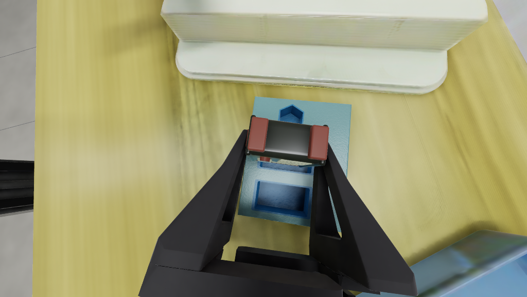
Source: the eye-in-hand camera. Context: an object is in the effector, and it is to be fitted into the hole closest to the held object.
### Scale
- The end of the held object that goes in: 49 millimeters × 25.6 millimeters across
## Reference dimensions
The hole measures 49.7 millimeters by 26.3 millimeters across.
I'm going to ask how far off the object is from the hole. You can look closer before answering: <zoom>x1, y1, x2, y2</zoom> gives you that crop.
<zoom>200, 60, 320, 180</zoom>
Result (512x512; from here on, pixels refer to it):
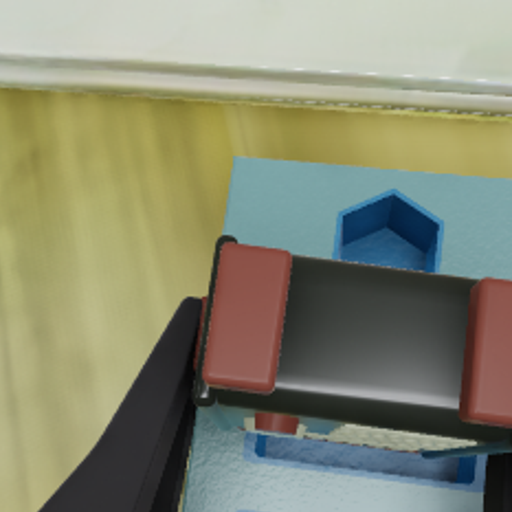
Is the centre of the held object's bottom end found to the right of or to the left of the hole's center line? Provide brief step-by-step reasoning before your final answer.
Lower end at (331, 389), hole at (368, 413)
Gap along the axis ≈ 2.4 mm
Pushed straight in, it lands at (331, 390)
Its miss has a component of 36.5 px to the left
Scale that way ≈ 4.37 px/mm
Offset = 36.5 / 4.37 = 8.4 mm
So: left
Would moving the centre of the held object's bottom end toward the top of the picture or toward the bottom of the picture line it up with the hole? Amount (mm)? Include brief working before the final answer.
Lower end at (331, 389), hole at (368, 413)
Gap along the axis ≈ 2.4 mm
Pushed straight in, it lands at (331, 390)
Its miss has a component of 23.1 px toward the top of the picture
Scale that way ≈ 4.32 px/mm
Offset = 23.1 / 4.32 = 5.3 mm
So: 5.3 mm down
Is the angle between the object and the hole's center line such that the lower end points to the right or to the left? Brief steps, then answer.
Lower end at (331, 389)
50 mm back along its center line: (364, 350)
If it were straight, that would be at (329, 348)
The difference has a component of 34.3 px to the right
At about 6.47 px/mm, that's 34.3 / 6.47 = 5.3 mm
Its top leans asin(5.3 / 50) = 6° that way, so its lower end points to the left
So: left
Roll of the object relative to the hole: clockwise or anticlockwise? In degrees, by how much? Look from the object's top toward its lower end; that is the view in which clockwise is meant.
0°
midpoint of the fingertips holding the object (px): (358, 335)
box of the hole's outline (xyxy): [254, 345, 484, 485]
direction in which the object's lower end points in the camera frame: [-0.01, 0.14, 0.99]
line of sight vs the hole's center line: 6°
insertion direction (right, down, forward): [0.09, 0.14, 0.99]
